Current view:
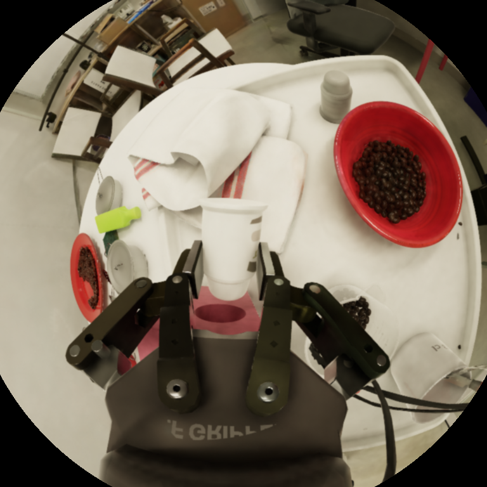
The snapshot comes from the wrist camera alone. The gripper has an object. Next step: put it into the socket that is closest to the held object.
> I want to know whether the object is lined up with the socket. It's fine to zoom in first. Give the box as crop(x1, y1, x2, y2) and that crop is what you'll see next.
crop(150, 200, 320, 370)
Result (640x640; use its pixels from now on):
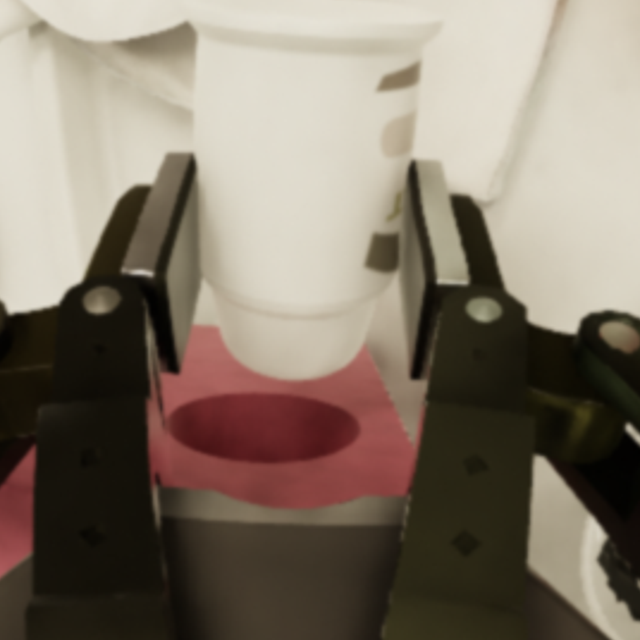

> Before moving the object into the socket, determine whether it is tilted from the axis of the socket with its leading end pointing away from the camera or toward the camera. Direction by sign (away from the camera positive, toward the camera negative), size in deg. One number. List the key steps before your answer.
If it were straight, the object would be seen about 74° from end-on
It's seen about 57° from end-on
Its tail end leans 74 - 57 = 17° toward the camera, so its leading end points away from the camera
Final answer: 17

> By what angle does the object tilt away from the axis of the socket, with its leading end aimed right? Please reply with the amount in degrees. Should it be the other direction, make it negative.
0

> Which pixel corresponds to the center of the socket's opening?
(263, 423)

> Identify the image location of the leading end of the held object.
(291, 352)

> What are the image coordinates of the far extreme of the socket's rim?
(265, 392)

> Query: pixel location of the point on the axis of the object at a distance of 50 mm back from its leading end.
(304, 119)

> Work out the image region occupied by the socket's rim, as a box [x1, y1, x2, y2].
[166, 392, 359, 463]

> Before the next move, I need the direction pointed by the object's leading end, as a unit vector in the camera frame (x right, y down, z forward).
[-0.08, 0.95, 0.31]

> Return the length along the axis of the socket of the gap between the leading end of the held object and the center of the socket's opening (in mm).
17.7 mm

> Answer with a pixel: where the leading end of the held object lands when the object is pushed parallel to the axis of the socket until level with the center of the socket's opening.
(289, 431)
